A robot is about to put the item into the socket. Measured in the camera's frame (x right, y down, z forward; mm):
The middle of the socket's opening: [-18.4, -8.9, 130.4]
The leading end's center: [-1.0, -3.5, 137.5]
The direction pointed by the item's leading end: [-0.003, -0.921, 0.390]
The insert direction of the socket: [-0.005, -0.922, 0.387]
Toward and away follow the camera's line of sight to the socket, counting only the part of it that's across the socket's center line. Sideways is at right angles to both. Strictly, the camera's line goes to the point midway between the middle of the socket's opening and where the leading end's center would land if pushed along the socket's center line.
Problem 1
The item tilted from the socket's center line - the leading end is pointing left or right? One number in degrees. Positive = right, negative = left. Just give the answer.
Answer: 0
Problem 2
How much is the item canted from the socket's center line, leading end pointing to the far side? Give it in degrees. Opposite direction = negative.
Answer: 0
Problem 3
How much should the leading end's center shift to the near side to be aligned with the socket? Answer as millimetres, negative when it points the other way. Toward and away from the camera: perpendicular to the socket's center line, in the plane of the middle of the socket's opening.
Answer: 7.3
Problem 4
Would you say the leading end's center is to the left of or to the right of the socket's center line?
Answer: Right
